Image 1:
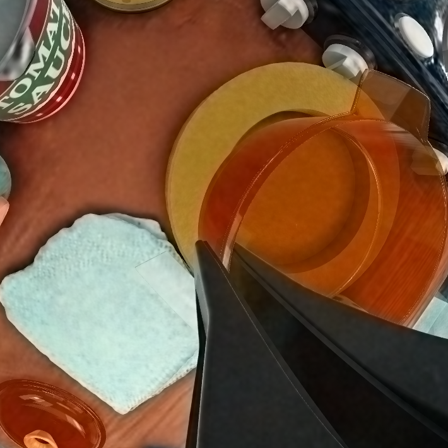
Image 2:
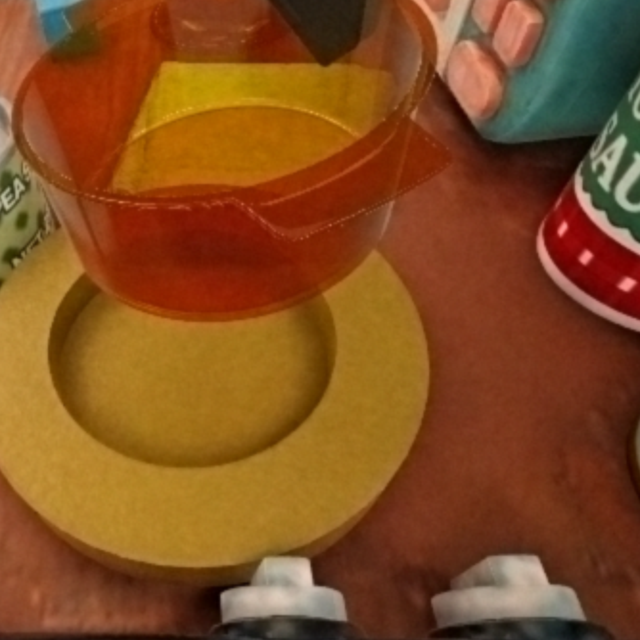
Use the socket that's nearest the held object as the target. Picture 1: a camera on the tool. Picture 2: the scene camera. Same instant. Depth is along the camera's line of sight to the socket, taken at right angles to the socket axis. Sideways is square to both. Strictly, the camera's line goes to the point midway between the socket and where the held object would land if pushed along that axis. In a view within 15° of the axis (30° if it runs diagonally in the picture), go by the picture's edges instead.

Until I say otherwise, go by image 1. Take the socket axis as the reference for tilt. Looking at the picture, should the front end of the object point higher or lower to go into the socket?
lower
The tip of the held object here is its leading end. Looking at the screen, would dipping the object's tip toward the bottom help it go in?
Yes
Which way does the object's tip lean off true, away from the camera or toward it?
Toward
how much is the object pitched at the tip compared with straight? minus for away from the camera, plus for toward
+5°
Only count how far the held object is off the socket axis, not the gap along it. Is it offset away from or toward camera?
Toward
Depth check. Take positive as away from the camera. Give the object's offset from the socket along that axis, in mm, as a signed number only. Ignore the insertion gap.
-15.2
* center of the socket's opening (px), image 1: (302, 193)
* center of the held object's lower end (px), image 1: (302, 224)
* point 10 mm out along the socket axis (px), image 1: (311, 196)
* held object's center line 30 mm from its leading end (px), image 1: (347, 250)
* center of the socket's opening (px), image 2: (186, 331)
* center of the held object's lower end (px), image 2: (220, 197)
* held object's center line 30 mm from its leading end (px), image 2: (208, 94)
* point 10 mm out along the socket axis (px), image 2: (184, 312)
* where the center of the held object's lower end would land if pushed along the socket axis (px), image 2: (221, 288)
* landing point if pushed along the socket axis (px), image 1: (268, 206)
